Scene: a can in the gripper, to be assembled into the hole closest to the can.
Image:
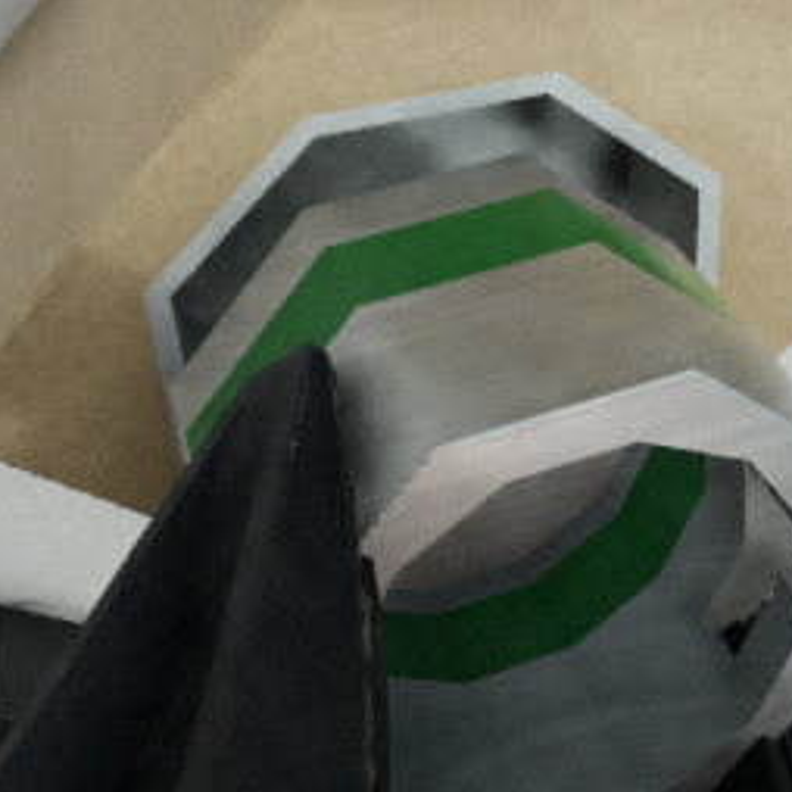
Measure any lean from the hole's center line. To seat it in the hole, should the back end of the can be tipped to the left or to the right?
left

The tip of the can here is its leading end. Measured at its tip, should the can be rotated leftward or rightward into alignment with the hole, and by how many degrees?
Rightward, 8°

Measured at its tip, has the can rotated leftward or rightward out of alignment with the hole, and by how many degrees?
Leftward, 8°

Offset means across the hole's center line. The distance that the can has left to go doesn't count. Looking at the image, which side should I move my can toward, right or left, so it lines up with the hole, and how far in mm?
Right, 2.5 mm

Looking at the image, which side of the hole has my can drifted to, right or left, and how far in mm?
Left, 2.5 mm

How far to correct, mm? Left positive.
-2.5 mm

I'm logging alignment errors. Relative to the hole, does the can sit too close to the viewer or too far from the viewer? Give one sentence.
It sits too far from the viewer.

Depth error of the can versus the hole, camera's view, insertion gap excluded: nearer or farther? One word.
farther

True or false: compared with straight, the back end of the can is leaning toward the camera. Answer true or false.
true
